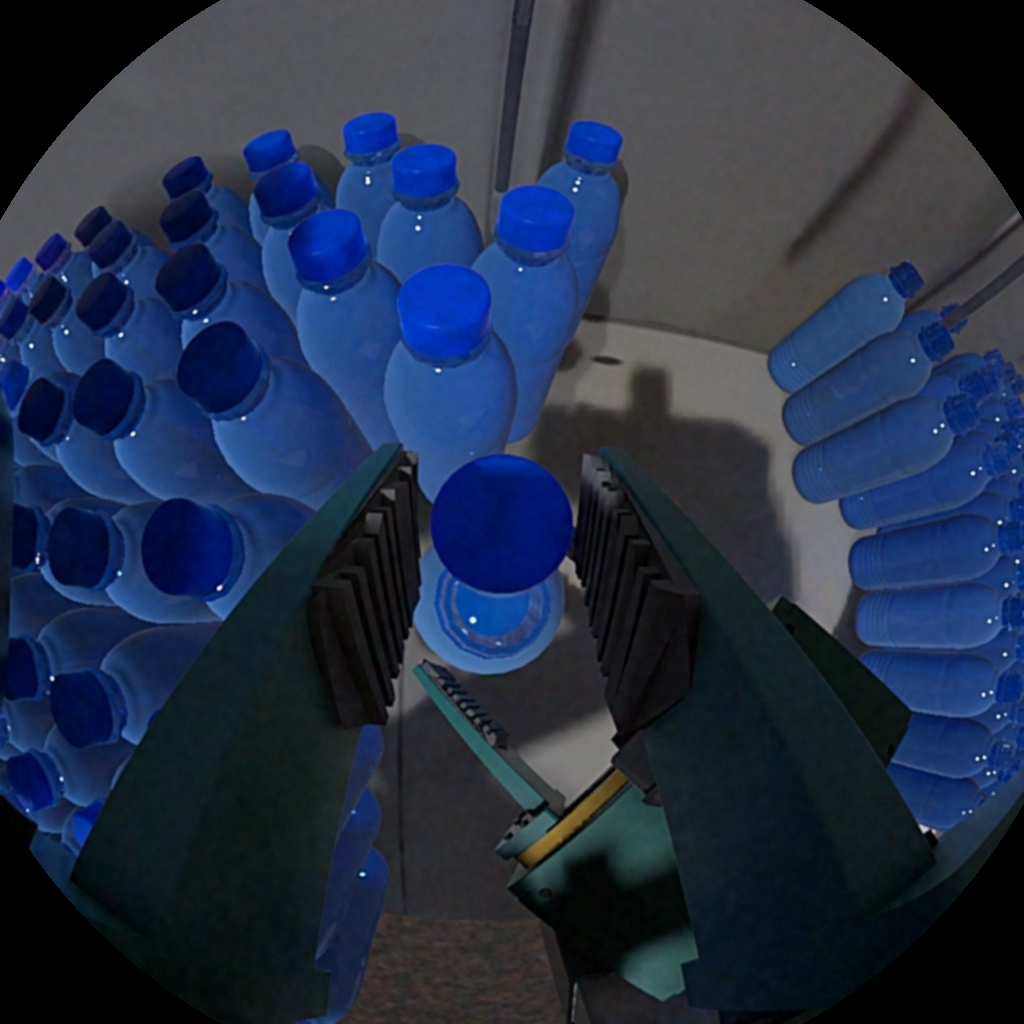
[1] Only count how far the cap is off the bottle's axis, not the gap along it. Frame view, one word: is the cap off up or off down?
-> up
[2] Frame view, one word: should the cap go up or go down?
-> down
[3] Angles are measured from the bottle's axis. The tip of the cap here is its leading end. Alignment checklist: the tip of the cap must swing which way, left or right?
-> left
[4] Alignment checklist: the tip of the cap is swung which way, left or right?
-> right
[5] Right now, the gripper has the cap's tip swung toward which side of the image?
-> Right
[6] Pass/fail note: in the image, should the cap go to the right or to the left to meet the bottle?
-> To the left
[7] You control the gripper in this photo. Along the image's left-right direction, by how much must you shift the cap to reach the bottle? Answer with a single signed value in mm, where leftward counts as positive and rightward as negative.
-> +0.7 mm
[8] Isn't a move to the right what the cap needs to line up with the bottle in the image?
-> No
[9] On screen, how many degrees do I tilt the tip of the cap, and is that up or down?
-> 3°, up
